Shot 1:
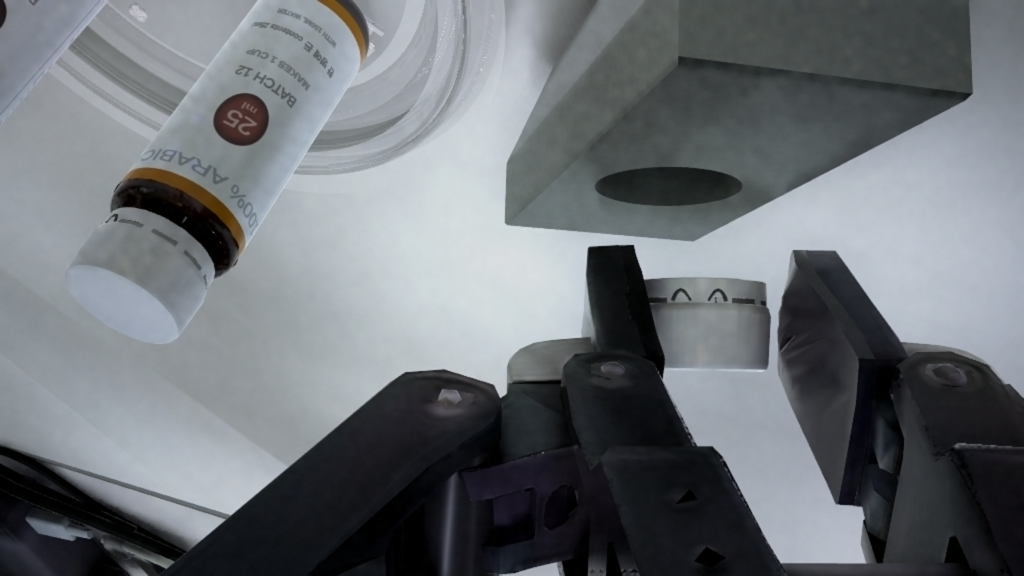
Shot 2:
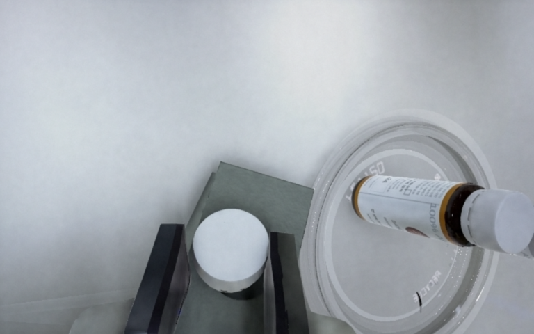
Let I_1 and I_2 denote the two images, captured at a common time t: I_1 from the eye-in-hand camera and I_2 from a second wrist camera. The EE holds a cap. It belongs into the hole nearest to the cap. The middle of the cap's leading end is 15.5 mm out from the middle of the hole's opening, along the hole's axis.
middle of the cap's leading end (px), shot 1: x=698, y=282
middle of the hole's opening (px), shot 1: x=667, y=187
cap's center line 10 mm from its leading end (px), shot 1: x=697, y=347
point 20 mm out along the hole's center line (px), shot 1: x=666, y=311
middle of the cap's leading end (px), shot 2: x=230, y=258
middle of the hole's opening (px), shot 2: x=242, y=264
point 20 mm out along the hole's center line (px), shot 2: x=246, y=251
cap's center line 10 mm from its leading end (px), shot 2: x=231, y=247
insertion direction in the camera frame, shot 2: [-0.12, 0.42, 0.90]
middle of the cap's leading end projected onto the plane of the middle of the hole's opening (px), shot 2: x=228, y=267
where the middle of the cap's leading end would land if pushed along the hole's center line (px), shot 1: x=698, y=186
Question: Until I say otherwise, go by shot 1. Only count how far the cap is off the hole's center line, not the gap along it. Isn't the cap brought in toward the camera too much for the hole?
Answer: Yes
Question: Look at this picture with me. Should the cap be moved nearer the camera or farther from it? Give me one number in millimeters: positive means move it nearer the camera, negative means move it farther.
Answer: -0.6 mm
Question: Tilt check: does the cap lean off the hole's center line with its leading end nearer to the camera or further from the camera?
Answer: nearer
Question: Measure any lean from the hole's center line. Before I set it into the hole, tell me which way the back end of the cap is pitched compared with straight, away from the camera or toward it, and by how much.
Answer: Away from the camera by 6°
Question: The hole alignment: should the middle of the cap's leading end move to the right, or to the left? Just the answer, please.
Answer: left
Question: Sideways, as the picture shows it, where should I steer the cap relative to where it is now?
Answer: Further left
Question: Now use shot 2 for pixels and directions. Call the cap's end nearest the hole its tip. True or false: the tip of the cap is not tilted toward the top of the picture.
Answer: True
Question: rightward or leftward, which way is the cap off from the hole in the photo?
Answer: leftward
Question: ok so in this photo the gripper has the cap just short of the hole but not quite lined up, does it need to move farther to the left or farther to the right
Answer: farther to the right
